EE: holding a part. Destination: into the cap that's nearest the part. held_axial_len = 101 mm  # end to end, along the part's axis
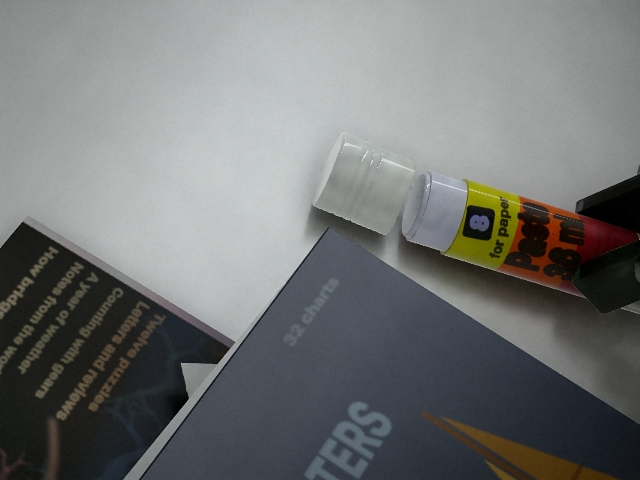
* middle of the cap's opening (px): (399, 198)
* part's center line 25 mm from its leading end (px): (476, 223)
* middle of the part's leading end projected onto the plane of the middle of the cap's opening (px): (399, 198)
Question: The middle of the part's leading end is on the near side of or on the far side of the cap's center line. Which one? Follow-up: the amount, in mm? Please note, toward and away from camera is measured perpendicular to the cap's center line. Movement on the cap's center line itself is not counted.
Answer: Can't tell exactly from this view: probably between 7.0 mm to the near side and 4.0 mm to the far side. A closer look or another angle would help.
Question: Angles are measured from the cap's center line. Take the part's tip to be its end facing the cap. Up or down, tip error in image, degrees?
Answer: Down 5°
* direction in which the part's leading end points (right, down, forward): [-0.94, -0.28, -0.19]
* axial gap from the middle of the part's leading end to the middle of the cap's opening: 5.3 mm
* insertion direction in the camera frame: [-0.92, -0.38, -0.12]
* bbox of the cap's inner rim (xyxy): [384, 165, 415, 232]
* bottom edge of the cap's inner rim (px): (385, 232)
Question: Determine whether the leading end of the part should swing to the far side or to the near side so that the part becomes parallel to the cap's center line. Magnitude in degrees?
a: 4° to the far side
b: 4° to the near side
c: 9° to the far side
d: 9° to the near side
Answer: a
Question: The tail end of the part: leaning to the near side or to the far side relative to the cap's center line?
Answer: far side
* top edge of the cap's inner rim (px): (414, 164)
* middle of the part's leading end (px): (413, 204)
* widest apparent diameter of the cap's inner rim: 72 px
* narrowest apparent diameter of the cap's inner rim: 11 px
